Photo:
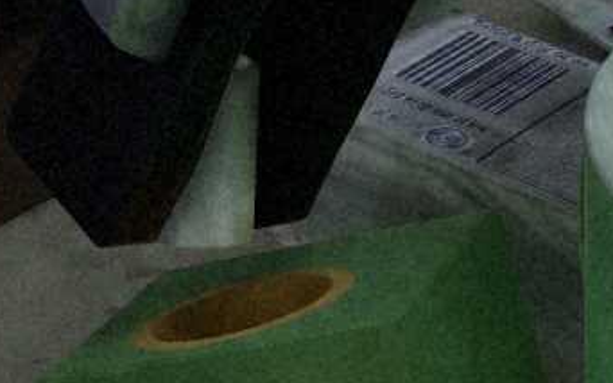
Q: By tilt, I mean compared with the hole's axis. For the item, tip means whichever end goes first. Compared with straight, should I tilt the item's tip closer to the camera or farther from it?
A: Closer to the camera.
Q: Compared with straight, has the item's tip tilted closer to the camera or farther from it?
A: Farther from the camera.
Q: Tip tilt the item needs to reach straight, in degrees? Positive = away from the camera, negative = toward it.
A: -3°
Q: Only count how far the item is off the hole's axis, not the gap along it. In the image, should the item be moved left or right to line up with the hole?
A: Right
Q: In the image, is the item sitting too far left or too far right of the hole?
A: Left
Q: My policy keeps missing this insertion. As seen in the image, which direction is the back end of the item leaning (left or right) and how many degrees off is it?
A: Right, 22 degrees
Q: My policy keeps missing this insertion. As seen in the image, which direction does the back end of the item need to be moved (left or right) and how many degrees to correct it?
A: Left, 22 degrees
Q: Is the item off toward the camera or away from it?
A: away
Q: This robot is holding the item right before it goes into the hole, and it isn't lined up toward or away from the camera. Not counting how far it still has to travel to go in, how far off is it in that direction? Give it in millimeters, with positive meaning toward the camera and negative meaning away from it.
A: -4 mm
